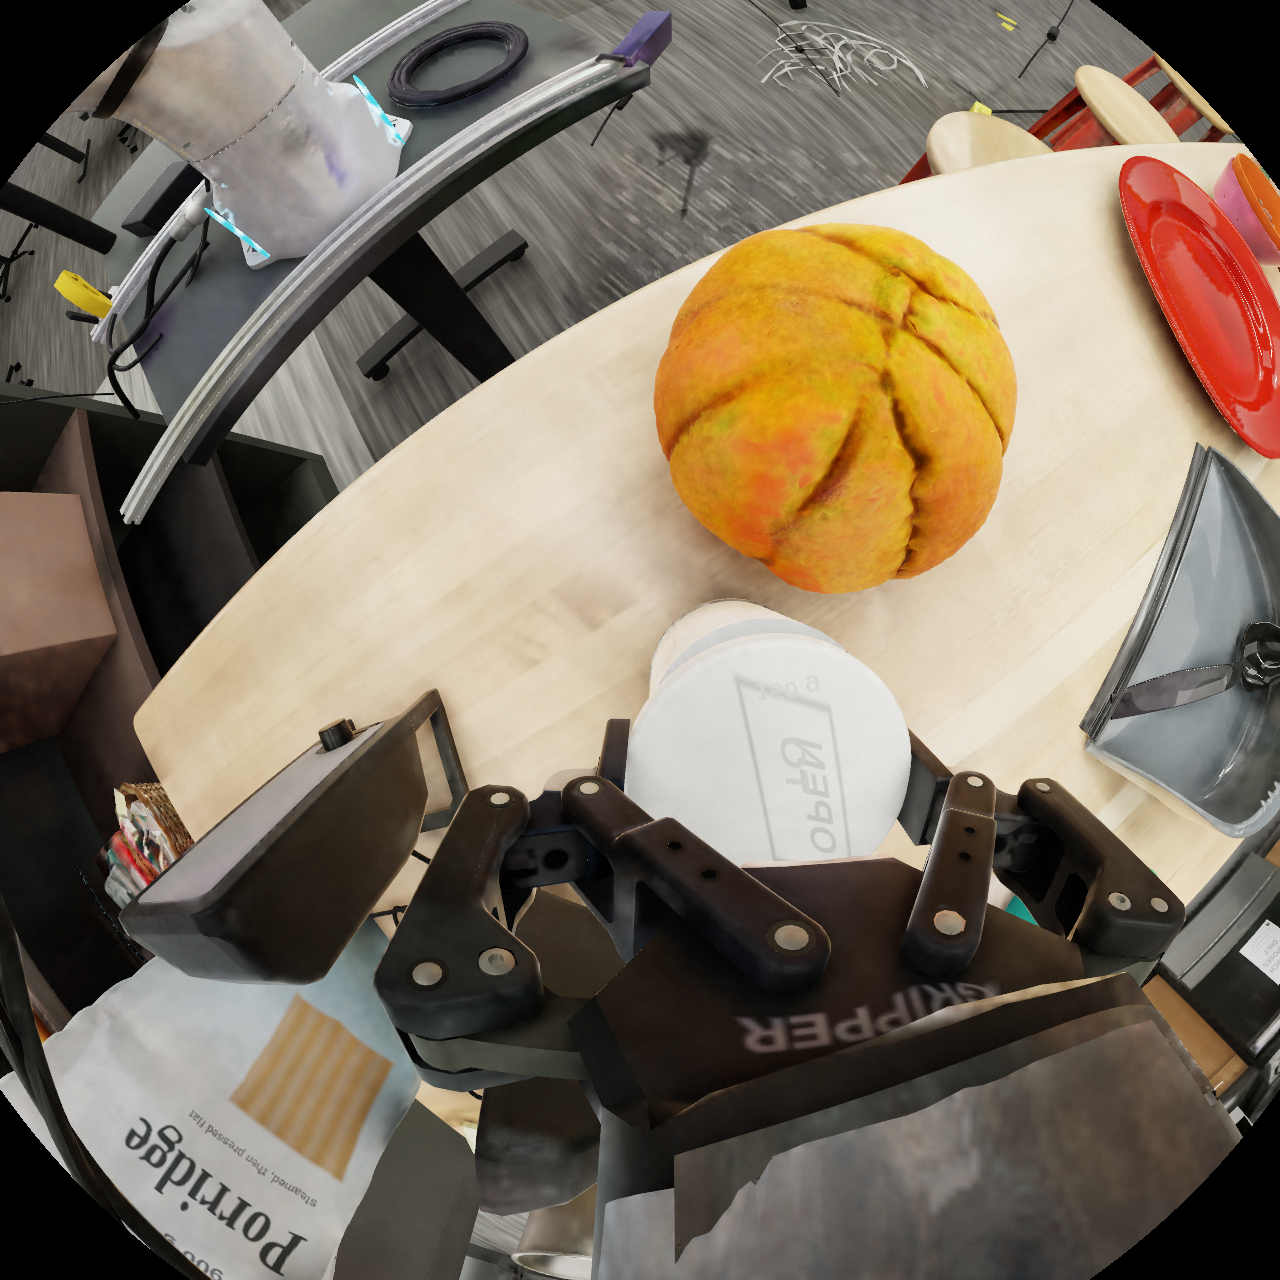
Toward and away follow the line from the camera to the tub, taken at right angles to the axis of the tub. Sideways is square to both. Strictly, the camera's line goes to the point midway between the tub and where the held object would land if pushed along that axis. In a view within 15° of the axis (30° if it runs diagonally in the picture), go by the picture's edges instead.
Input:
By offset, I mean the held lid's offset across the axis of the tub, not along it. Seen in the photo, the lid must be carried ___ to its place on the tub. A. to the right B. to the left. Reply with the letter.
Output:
A
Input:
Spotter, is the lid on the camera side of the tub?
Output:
No
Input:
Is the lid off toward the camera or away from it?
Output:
away
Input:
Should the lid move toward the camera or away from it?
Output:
toward
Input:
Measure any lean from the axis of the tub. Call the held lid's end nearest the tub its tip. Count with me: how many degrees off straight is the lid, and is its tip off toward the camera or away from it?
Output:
3 degrees, toward the camera.
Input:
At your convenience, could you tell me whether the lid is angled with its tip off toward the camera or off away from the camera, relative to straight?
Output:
Toward
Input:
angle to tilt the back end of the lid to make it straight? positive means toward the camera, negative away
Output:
+3°
